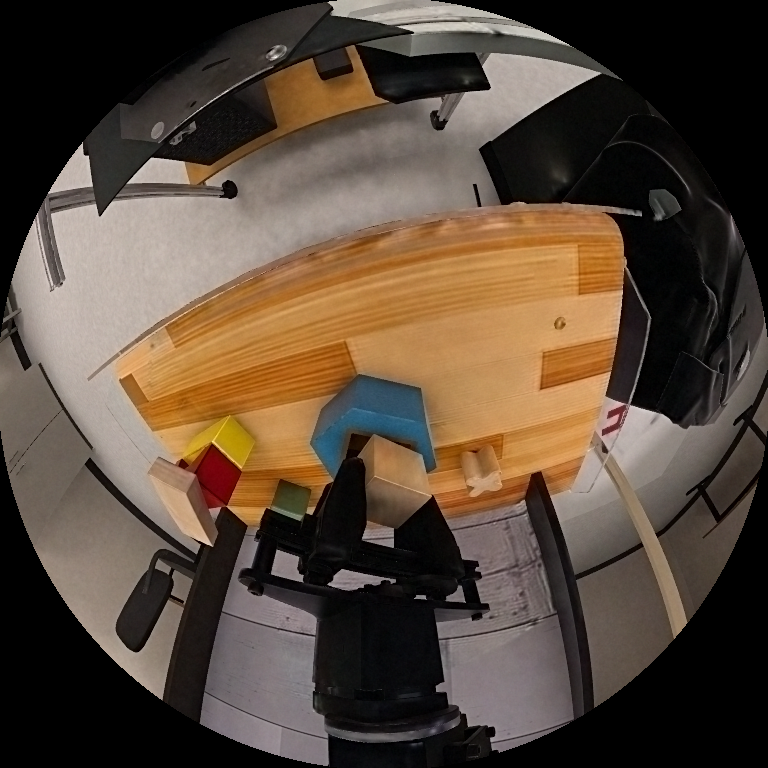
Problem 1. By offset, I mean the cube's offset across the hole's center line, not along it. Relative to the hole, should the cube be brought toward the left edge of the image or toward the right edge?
It should be brought toward the left edge.
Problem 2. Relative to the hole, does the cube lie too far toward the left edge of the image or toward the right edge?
It lies too far toward the right edge.
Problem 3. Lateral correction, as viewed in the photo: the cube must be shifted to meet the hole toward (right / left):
Left
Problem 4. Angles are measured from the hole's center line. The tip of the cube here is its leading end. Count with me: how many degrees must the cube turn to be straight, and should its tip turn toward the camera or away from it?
7.8 degrees, toward the camera.
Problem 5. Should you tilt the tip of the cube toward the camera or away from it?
toward
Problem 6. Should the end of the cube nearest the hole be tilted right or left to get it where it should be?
right
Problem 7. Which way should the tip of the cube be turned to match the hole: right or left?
Right
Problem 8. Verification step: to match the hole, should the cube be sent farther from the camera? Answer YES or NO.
YES
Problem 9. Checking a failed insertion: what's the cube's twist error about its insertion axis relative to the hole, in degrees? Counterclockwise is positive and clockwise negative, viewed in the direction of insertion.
-16.6°
